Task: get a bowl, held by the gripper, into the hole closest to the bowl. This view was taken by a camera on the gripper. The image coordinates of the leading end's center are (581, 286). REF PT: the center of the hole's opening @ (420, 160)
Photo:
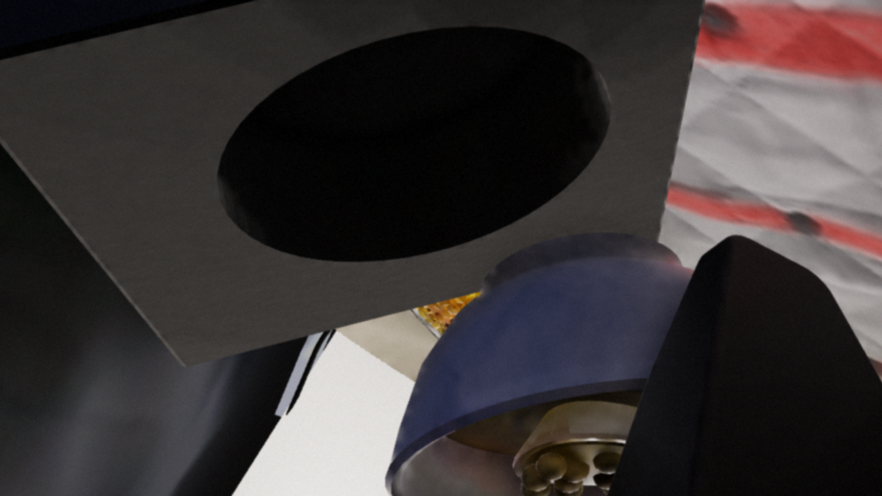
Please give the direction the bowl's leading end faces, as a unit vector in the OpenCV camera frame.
[-0.09, -0.88, 0.46]

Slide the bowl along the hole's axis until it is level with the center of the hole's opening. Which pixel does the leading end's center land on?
(536, 146)

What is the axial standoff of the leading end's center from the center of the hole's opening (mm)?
17.2 mm

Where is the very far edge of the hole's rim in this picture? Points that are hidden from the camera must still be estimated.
(454, 246)

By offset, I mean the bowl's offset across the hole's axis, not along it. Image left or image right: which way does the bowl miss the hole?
Image right

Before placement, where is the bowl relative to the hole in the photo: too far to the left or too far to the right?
It's too far to the right.

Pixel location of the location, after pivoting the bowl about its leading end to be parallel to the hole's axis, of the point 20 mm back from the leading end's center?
(642, 471)

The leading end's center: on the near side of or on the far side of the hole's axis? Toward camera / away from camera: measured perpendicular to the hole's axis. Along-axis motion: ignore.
far side

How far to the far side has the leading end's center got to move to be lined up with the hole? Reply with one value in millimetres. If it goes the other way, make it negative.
-4.1

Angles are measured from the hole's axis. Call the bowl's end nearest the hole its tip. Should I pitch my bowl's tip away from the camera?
No.

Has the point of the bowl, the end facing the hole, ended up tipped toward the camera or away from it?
Away from it

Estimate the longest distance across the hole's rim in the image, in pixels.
402 px

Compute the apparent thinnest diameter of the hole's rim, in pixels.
218 px
